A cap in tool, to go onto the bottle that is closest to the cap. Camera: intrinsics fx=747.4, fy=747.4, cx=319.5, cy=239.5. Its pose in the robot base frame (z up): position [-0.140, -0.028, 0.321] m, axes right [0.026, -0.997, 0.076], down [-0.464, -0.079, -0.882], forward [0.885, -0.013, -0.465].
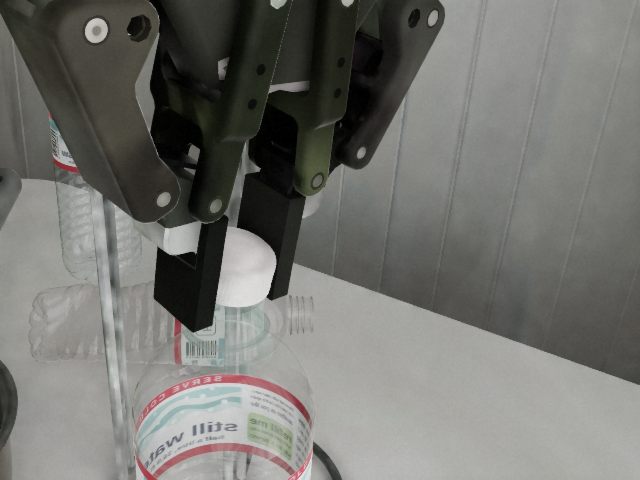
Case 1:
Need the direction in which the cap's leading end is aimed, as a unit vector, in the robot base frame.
[0.10, 0.21, -0.97]
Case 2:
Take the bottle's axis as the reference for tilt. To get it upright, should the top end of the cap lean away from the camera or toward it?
away
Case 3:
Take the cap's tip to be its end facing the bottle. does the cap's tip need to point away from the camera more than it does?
no
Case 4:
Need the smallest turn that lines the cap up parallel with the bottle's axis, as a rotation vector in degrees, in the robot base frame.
[-12, 6, 0]
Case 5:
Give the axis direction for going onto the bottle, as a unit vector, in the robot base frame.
[0.00, 0.00, -1.00]
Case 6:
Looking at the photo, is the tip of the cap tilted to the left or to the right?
To the left.
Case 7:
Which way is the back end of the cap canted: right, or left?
It's canted right.
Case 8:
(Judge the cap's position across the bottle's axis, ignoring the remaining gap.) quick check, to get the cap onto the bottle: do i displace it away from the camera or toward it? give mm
toward the camera, 4 mm
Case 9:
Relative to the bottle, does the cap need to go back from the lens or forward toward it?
Forward toward the lens, 4 mm.
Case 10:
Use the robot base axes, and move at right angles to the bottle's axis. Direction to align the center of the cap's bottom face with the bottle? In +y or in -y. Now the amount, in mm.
0 mm
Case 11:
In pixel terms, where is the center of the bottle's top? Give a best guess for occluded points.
[226, 323]
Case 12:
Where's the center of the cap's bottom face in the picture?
[227, 278]
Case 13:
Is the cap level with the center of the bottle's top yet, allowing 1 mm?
No
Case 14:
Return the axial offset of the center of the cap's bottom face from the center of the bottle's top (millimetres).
15 mm
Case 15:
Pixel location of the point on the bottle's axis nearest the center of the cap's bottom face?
[227, 284]
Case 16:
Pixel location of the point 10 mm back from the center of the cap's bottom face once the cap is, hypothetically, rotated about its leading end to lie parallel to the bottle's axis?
[228, 250]
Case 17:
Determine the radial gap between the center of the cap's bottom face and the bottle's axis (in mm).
4 mm
